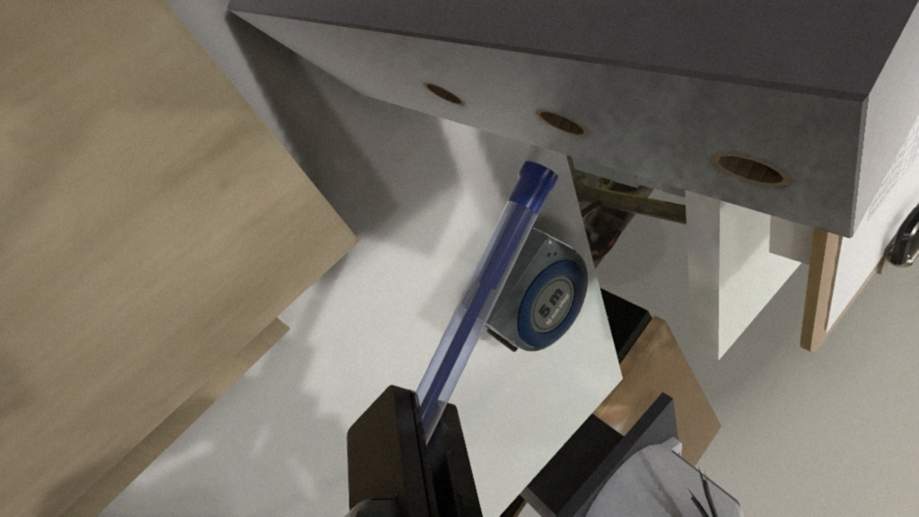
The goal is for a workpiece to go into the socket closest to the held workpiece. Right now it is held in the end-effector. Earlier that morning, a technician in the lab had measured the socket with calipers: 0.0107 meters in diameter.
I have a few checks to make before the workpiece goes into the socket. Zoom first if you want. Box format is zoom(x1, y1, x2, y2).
zoom(440, 110, 670, 340)
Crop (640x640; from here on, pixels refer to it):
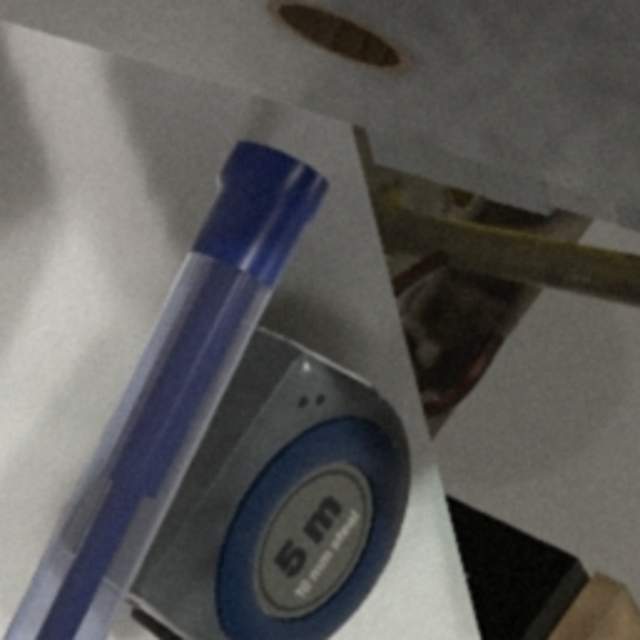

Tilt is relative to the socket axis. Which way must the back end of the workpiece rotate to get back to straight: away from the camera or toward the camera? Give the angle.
Away from the camera, 4°

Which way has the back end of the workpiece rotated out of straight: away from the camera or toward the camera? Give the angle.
Toward the camera, 4°

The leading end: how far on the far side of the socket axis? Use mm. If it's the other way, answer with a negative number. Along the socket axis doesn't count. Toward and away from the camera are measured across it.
+4.7

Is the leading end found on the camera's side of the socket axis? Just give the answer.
no
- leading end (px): (281, 165)
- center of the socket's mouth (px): (338, 36)
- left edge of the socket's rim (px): (278, 8)
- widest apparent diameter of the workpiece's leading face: 105 px
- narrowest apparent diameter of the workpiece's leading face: 24 px
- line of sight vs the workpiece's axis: 77°
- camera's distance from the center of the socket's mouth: 11.5 cm
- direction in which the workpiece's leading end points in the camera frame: [0.43, -0.90, -0.01]
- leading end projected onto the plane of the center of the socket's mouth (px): (336, 51)
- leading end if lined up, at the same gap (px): (282, 155)
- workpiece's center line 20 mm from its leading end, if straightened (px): (179, 380)
